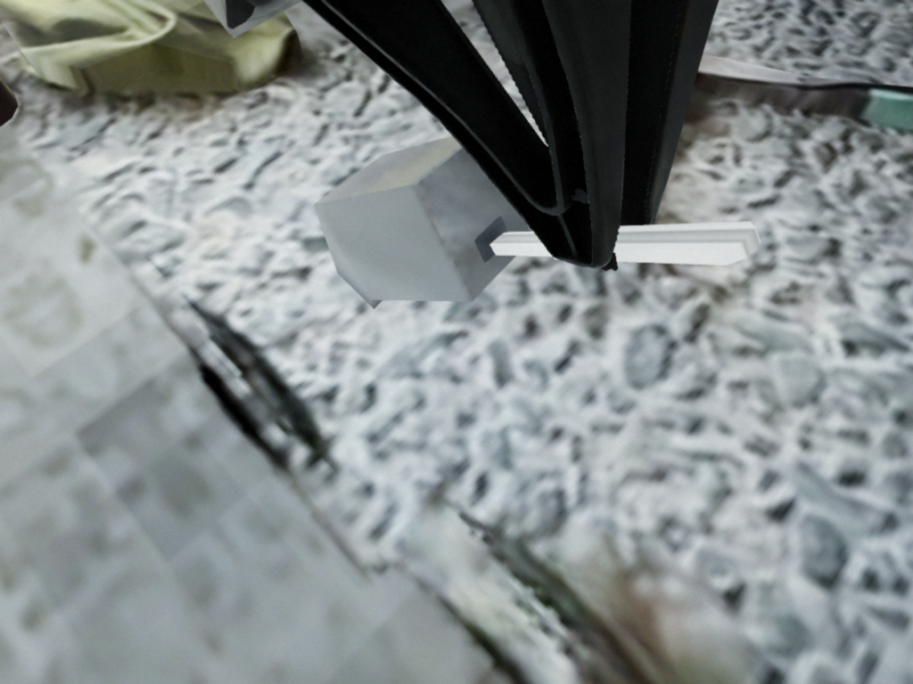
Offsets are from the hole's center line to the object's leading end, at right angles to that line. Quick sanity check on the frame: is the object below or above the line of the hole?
Below
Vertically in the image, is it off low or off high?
Low
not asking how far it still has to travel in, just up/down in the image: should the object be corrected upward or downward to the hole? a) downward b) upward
b
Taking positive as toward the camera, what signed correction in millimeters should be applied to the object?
+1.1 mm
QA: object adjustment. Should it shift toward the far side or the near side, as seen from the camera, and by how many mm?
Near side, 1.1 mm
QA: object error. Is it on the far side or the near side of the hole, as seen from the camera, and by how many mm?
Far side, 1.1 mm
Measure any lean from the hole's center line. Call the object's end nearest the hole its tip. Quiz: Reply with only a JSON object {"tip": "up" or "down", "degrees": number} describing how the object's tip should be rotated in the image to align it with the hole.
{"tip": "down", "degrees": 2}
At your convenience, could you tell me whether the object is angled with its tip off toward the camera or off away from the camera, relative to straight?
Away
